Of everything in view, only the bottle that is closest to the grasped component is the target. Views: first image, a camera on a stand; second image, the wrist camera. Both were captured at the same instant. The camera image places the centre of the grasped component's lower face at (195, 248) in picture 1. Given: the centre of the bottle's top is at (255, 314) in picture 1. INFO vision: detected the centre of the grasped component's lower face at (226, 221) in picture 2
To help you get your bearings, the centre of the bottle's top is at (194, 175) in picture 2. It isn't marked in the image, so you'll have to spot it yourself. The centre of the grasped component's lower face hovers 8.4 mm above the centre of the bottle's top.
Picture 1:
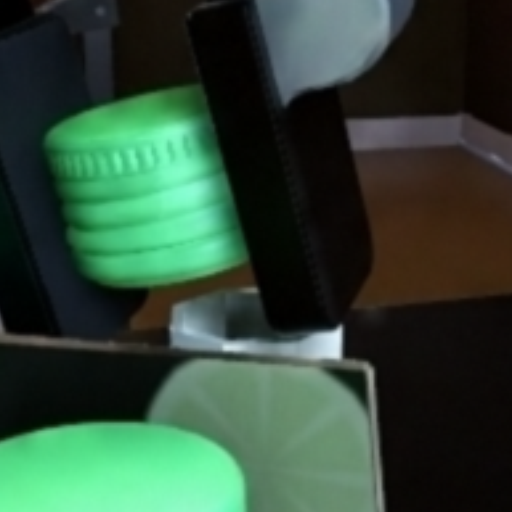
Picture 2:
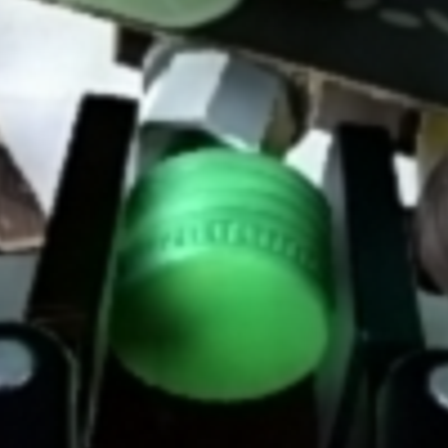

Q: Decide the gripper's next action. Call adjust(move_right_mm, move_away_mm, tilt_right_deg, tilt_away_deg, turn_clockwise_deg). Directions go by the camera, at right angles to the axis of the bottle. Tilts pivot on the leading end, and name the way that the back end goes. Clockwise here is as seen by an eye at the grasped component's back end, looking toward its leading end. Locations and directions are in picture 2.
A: adjust(-5.7, 3.5, -12, 6, 0)
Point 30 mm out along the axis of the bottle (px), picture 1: (256, 64)
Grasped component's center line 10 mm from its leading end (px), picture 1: (173, 166)
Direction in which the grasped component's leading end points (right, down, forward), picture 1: [0.17, 0.95, 0.27]
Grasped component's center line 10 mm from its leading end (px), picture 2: (223, 284)
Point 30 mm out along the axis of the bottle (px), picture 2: (114, 369)
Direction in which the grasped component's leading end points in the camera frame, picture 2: [-0.03, -0.60, 0.80]
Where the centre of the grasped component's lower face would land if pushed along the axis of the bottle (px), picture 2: (244, 174)
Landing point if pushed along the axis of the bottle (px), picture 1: (196, 317)
